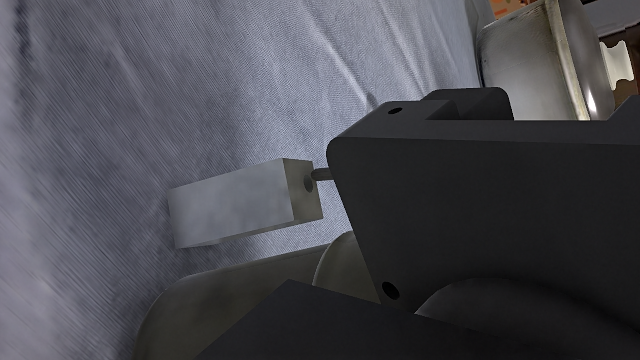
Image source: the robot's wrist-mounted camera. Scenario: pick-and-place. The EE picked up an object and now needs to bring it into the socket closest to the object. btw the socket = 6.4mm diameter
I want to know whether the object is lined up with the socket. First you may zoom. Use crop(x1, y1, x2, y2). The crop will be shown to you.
crop(270, 130, 370, 230)
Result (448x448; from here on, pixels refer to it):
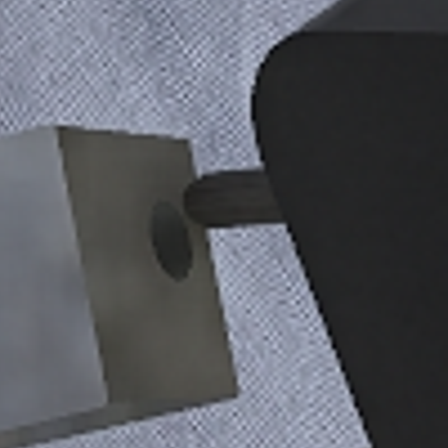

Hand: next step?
Swing the object's tail end 8° up in the image and 9° away from the camera, pivoting on its leading end. Move the object 2.4 mm down in the image and 3.4 mm towards the camera. Then slide it straight in.

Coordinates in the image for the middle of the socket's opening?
(171, 240)

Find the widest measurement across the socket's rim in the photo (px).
84

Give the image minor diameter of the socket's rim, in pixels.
38

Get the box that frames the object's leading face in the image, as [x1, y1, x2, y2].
[177, 174, 210, 231]

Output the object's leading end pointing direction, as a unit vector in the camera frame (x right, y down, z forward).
[-0.82, 0.07, 0.57]

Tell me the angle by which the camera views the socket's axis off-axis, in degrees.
63

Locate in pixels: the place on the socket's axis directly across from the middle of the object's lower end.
(182, 237)

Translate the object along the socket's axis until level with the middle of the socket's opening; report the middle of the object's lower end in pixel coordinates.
(182, 205)
